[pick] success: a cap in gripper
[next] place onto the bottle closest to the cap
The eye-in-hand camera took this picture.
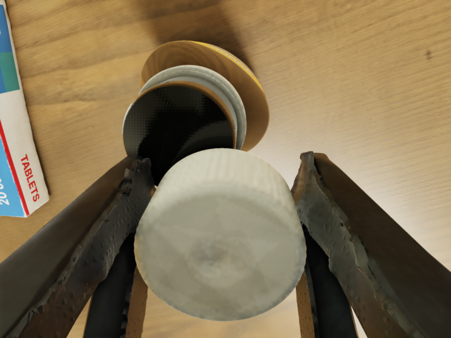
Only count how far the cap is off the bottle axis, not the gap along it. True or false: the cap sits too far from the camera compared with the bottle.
True

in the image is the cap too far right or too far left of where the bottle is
too far right

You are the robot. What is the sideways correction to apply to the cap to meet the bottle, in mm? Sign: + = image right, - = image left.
-14.2 mm
